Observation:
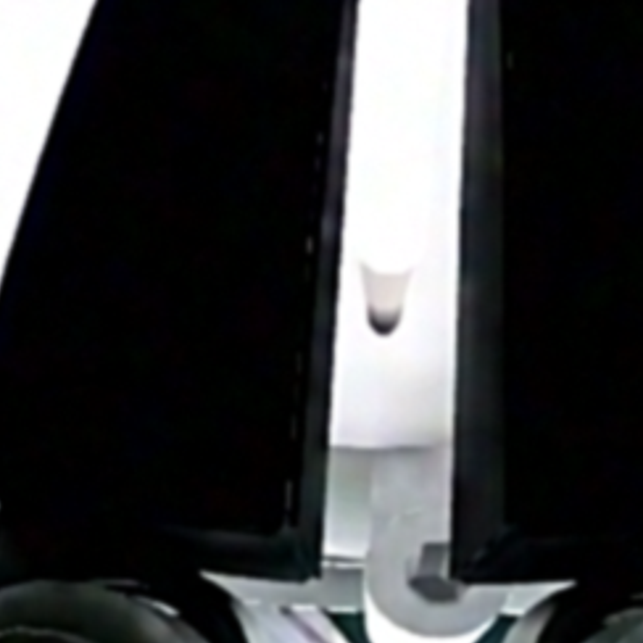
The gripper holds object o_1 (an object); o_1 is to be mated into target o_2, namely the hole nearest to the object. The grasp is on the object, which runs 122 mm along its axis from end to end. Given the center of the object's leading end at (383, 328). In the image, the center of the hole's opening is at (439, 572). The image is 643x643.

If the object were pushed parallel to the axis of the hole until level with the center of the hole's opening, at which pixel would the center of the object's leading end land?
(381, 404)
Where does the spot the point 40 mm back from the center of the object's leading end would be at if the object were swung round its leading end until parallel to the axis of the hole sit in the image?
(391, 116)
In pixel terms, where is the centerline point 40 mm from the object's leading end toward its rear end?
(401, 48)
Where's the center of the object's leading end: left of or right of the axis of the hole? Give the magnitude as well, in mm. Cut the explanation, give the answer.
left, 11.1 mm
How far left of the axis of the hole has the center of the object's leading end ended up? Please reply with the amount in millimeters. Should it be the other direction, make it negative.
11.1
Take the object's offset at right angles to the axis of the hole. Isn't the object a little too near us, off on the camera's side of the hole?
No
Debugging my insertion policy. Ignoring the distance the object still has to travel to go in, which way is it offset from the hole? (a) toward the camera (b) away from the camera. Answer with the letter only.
b
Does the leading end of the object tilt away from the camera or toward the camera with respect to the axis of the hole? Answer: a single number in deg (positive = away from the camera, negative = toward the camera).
-14.5
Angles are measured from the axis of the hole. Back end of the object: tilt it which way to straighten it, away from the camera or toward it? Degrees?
Toward the camera, 14.5°
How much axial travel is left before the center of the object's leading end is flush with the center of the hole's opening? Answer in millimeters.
Can't tell exactly when looking along the axis: probably 16 to 29 mm. A side view would help.
